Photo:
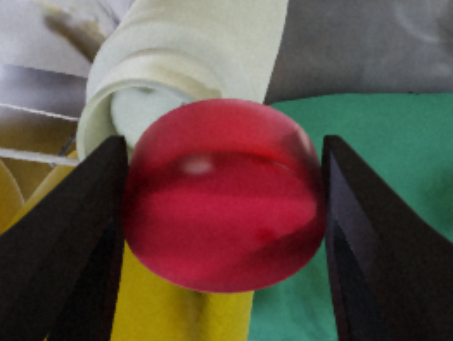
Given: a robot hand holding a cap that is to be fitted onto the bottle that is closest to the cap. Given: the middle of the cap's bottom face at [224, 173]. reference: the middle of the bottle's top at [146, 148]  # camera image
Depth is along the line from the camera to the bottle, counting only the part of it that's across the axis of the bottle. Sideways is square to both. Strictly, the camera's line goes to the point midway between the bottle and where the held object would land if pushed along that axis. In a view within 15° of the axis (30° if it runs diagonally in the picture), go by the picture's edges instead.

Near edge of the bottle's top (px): [170, 83]
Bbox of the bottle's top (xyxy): [74, 78, 220, 213]
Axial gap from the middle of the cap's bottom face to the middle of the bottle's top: 7.0 mm
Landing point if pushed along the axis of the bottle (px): [229, 155]
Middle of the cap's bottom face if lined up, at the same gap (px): [137, 166]
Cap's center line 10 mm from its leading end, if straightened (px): [217, 204]
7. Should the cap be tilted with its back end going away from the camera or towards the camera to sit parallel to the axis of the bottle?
Towards
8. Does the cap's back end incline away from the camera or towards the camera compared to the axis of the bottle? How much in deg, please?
Away, 8.8 degrees
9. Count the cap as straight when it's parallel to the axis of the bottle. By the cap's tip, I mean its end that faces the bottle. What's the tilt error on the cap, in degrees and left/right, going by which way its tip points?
10.9° left
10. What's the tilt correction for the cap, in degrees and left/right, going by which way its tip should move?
10.9° right
